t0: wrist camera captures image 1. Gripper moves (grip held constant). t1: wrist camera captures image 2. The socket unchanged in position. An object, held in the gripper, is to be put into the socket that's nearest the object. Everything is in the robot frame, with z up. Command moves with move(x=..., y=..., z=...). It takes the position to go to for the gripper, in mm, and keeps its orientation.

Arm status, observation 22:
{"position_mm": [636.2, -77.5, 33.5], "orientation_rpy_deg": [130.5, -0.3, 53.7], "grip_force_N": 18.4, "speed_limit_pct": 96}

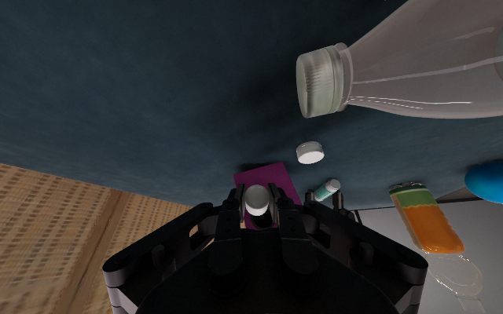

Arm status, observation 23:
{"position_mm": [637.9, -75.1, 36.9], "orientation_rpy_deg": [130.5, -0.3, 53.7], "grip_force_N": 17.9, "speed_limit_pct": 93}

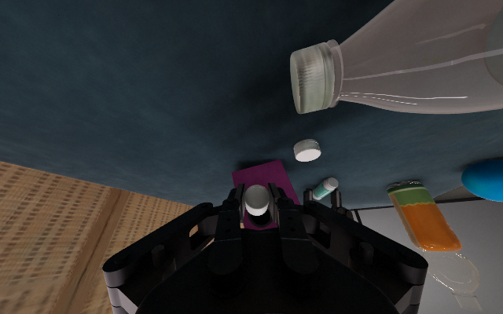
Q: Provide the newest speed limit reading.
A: 93%
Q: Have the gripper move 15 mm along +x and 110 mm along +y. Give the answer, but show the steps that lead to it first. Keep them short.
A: Now at [637.9, -75.1, 36.9]
Move by [15.0, 110.0, 0.0]
x: 637.9 + 15.0 = 652.9
y: -75.1 + 110.0 = 34.9
z: 36.9 + 0.0 = 36.9
Answer: move(x=652.9, y=34.9, z=36.9)
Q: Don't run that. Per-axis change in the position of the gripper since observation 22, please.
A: [1.7, 2.4, 3.4]
